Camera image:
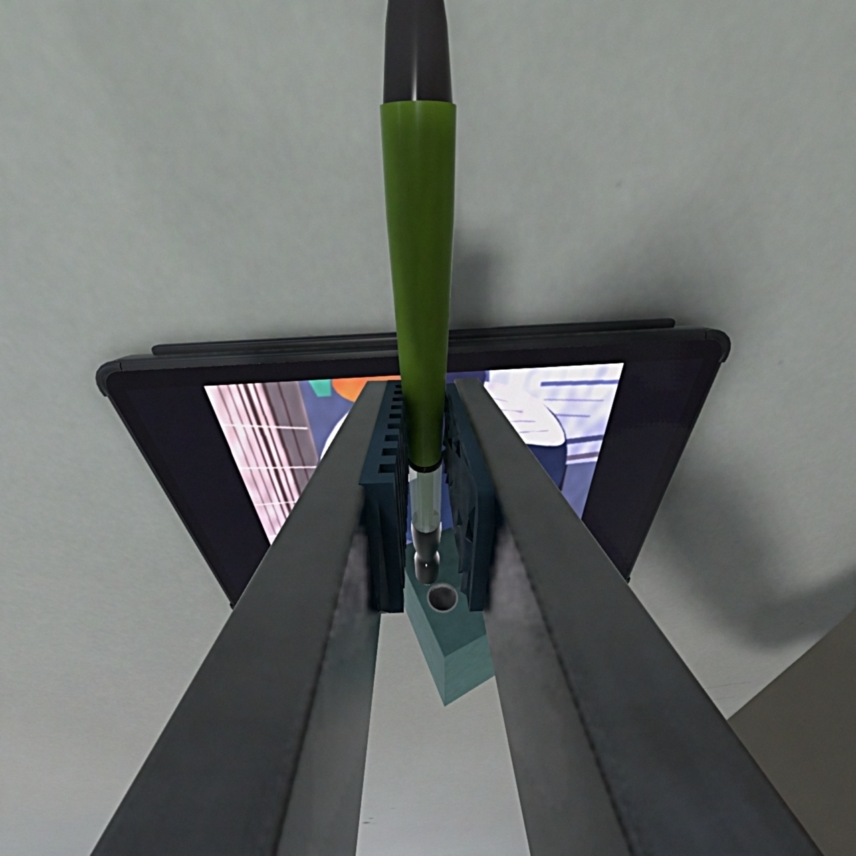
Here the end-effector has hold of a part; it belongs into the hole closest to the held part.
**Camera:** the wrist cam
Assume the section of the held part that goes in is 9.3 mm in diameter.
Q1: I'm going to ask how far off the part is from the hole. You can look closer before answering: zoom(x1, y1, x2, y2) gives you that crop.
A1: zoom(370, 500, 500, 630)
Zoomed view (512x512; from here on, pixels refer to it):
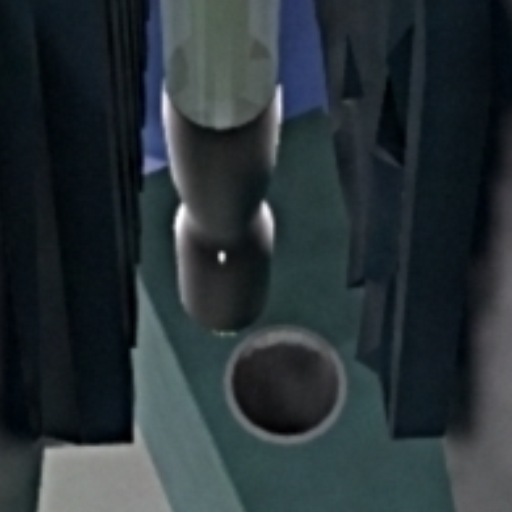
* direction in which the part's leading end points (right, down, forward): [0.01, 0.75, 0.66]
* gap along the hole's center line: 14.7 mm
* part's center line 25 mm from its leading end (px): (223,171)
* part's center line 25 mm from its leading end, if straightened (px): (218,119)
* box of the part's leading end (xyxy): [180, 246, 270, 339]
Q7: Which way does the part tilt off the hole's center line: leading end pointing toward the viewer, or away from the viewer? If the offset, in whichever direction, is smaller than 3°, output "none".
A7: away
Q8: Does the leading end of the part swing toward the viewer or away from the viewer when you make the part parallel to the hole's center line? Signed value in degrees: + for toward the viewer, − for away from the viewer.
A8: +13
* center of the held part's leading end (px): (225,291)
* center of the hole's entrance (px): (285,381)
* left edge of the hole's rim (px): (231,382)
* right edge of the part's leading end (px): (270,291)
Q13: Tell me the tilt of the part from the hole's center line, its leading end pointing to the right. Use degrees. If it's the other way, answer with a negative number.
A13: -1
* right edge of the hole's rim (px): (339,381)
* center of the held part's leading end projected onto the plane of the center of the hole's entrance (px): (228,378)
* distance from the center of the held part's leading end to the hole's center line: 6.2 mm
